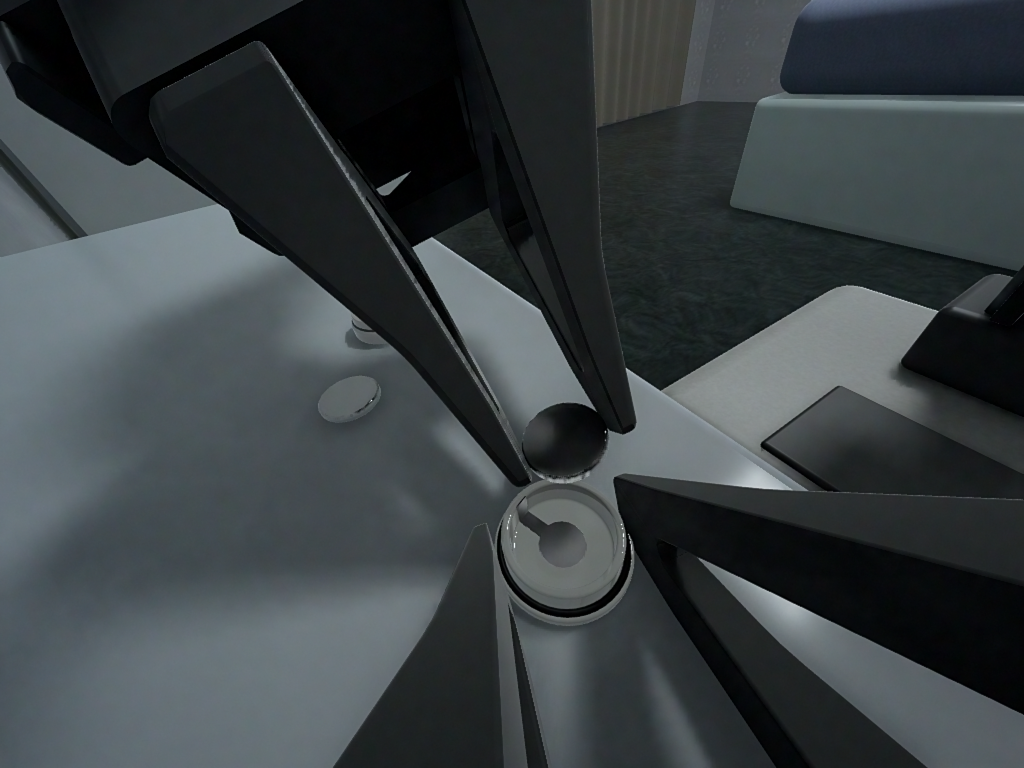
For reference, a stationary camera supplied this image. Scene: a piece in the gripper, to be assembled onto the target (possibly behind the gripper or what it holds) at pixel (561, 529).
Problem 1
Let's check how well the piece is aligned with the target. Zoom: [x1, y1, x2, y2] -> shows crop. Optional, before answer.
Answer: [370, 350, 700, 680]
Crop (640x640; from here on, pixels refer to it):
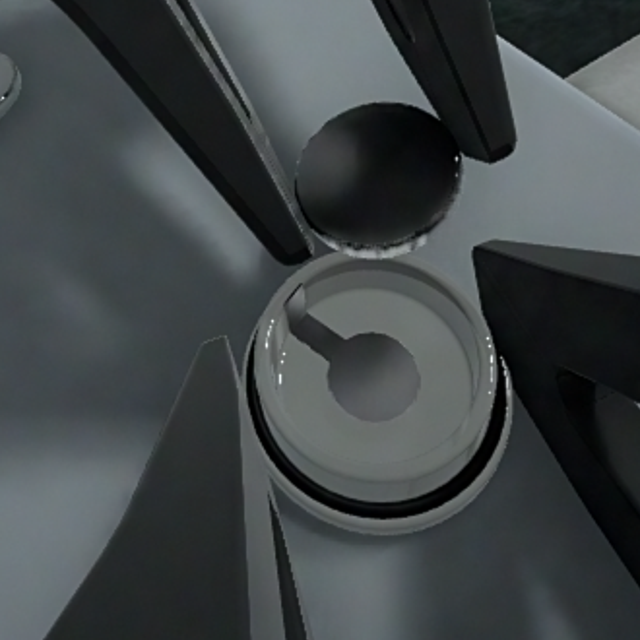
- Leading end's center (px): (380, 182)
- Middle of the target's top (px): (372, 349)
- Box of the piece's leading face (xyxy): [300, 113, 465, 261]
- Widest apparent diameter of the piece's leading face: 167 px
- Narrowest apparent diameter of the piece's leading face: 145 px
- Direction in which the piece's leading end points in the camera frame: [0.32, 0.61, 0.72]
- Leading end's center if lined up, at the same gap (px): (371, 331)
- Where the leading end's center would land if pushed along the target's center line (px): (380, 201)
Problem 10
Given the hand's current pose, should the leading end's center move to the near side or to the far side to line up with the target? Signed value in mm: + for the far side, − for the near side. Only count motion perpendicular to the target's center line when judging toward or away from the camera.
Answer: -18.8
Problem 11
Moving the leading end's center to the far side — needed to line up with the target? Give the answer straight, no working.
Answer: No
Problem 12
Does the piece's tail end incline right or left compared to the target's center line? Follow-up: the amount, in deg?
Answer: 12 degrees left
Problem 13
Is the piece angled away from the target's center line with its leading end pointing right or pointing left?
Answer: Right
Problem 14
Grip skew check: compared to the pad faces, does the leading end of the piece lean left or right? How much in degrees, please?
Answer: 0 degrees
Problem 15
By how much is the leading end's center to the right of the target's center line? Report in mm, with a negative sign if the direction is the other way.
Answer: 1.4
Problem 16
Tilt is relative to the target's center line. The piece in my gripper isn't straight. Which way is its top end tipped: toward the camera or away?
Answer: Toward the camera.
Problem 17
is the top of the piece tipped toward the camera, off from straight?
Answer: yes
